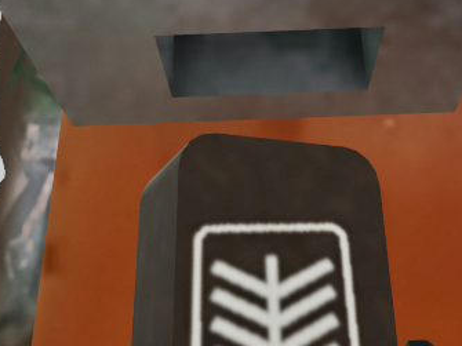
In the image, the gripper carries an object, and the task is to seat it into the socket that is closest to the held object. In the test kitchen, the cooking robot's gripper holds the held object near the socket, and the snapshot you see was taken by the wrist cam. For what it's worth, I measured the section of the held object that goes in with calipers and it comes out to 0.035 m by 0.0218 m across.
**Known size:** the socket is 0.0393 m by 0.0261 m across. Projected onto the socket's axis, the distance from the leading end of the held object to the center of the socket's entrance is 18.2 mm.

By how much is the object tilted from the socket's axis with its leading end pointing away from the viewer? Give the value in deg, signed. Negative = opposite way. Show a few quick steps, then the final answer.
Leading end at [255, 160]
20 mm back along its center line: [260, 281]
If it were straight, that would be at [260, 281]
The difference has a component of 0.6 px away from the viewer
At about 1.18 px/mm, that's 0.6 / 1.18 = 0.5 mm
Its rear end leans asin(0.5 / 20) = 1° that way, so its leading end points toward the viewer
So: -1
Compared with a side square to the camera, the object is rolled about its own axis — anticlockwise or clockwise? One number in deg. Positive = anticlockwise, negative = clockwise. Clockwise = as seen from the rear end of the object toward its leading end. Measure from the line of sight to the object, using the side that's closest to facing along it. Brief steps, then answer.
Across its leading end, its midline runs from [171, 152] to [333, 167]
Square to the camera, that would run from [167, 163] to [343, 156]
So it's rolled about 24° clockwise
So: -24
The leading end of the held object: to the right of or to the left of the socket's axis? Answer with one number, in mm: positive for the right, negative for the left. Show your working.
Leading end at [255, 160], socket at [269, 65]
Gap along the axis ≈ 18.2 mm
Pushed straight in, it lands at [252, 65]
Its miss has a component of 17.4 px to the left
Scale that way ≈ 5.4 px/mm
Offset = 17.4 / 5.4 = 3.2 mm
So: -3.2
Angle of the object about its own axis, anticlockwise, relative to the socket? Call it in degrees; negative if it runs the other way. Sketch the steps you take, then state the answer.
Across its leading end, its midline runs from [171, 152] to [333, 167]
Matched to the socket, that would run from [167, 163] to [344, 156]
So it's rolled about 24° clockwise
So: -24
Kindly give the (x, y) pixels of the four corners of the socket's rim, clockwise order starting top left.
[154, 35], [385, 26], [367, 90], [172, 97]
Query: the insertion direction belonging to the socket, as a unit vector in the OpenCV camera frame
[-0.03, -0.86, 0.50]
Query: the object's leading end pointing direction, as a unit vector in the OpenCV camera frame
[-0.03, -0.88, 0.48]
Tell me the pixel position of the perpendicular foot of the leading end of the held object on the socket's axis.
[274, 159]
